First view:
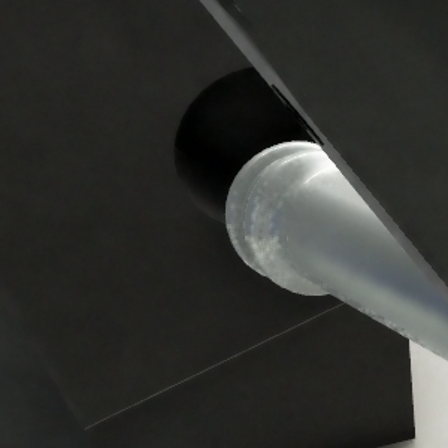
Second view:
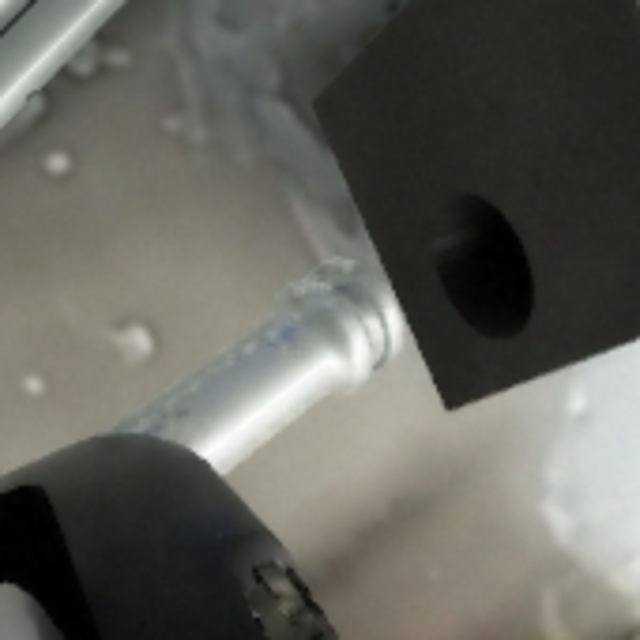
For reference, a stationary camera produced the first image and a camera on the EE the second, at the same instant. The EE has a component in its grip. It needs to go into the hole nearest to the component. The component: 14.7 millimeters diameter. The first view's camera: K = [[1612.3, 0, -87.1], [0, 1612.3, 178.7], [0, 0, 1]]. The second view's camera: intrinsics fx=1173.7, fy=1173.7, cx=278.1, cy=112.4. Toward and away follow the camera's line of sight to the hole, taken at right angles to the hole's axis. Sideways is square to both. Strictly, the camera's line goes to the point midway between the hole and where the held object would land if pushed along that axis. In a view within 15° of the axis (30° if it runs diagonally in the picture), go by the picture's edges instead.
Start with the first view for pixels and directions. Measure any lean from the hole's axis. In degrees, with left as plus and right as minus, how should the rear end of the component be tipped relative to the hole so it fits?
+14°
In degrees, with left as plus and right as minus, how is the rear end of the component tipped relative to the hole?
-14°
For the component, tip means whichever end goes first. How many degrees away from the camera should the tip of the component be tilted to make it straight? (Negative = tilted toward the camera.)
-5°
